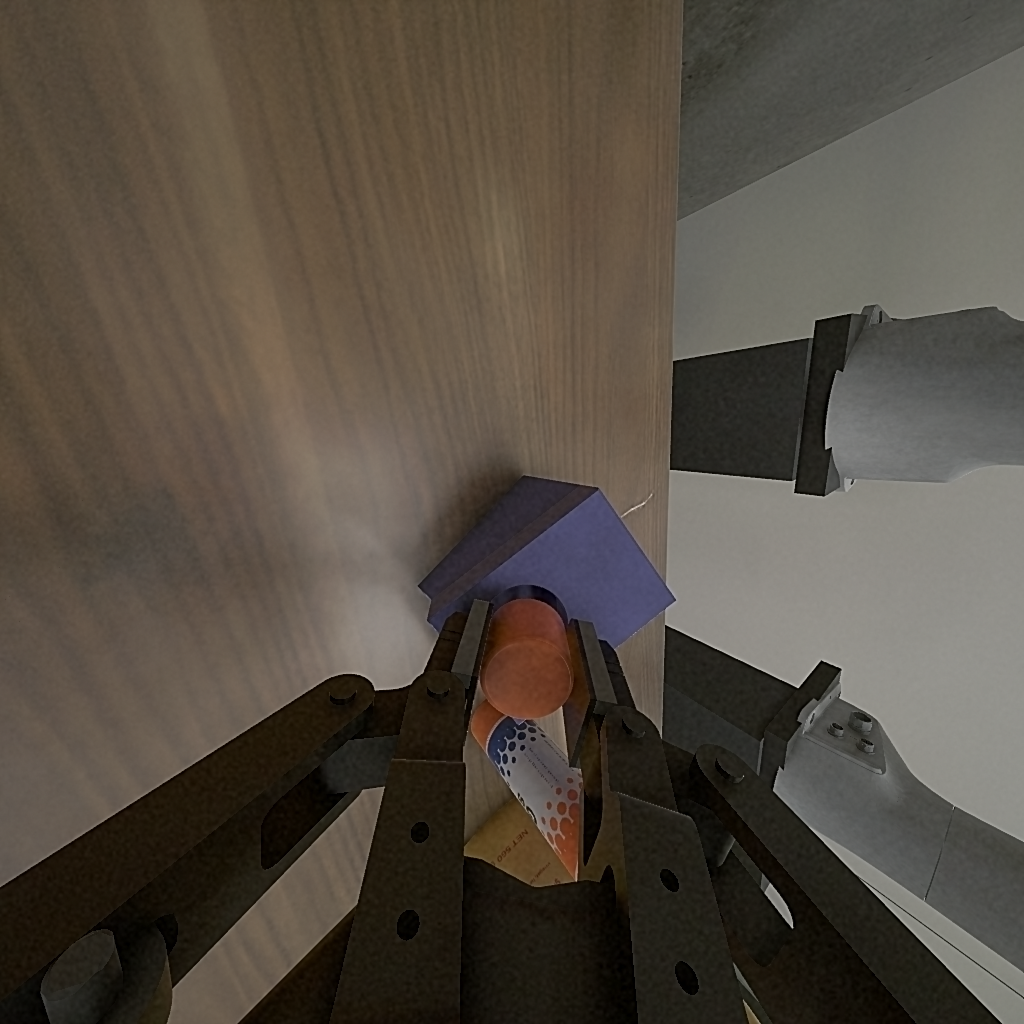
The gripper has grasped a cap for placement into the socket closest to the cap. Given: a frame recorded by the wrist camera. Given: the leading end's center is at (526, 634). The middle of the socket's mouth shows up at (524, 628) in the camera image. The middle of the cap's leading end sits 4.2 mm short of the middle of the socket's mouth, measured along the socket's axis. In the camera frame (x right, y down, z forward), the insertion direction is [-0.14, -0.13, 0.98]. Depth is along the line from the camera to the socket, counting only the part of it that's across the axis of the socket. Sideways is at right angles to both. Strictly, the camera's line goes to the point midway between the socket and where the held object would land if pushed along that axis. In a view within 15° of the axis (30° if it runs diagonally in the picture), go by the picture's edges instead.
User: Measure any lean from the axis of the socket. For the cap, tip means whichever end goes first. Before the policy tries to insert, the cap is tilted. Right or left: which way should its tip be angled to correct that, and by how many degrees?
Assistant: Left, 11 degrees
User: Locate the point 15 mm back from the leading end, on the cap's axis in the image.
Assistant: (526, 660)
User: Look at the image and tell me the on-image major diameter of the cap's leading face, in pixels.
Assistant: 78
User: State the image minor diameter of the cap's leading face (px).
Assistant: 70
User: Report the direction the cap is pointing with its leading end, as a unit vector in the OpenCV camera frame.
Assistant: [0.04, -0.20, 0.98]
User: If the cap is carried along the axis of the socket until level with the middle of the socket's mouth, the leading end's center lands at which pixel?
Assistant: (524, 629)
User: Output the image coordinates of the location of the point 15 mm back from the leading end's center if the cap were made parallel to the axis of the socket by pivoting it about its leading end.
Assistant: (534, 656)
